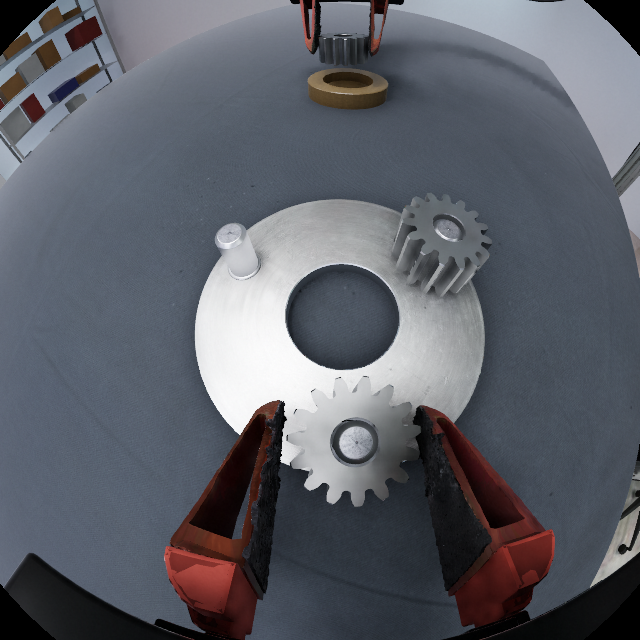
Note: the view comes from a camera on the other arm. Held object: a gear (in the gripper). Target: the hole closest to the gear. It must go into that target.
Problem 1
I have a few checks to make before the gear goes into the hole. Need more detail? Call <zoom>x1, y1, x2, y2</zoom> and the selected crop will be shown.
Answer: <zoom>270, 0, 390, 120</zoom>
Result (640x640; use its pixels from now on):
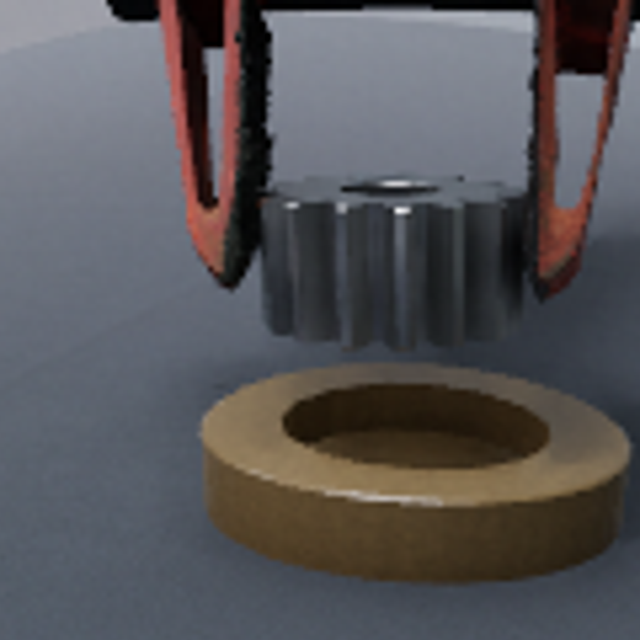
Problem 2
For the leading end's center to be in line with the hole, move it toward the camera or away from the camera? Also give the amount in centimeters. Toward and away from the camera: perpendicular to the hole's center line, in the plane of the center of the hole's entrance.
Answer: Can't tell exactly from this view: somewhere between 0.3 cm away and 1.6 cm away. A closer look or another angle would help.
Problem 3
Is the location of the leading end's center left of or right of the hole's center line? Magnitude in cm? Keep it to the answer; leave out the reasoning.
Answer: 0.4 cm left
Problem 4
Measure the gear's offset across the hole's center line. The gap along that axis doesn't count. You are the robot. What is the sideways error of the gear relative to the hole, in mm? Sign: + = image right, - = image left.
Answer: -4 mm
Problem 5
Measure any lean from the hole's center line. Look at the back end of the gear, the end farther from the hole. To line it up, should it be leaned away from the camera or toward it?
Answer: Toward it
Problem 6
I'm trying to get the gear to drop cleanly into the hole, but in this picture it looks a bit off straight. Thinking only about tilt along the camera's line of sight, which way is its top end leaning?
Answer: Away from the camera
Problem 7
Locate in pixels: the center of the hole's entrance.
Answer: (416, 423)
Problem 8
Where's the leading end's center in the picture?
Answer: (394, 322)
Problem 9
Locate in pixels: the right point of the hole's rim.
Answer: (552, 433)
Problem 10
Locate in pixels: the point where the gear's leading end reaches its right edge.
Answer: (525, 326)
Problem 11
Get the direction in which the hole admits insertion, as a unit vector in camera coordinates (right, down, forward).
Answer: [0.03, 0.36, 0.93]
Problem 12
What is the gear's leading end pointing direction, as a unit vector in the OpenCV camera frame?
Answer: [0.06, 0.41, 0.91]
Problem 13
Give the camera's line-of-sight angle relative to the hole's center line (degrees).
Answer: 69
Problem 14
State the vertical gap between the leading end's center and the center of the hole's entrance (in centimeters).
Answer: 2.4
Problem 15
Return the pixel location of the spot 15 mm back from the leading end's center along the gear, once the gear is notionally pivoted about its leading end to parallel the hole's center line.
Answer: (396, 244)
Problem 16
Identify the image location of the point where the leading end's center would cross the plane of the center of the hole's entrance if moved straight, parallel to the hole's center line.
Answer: (391, 441)
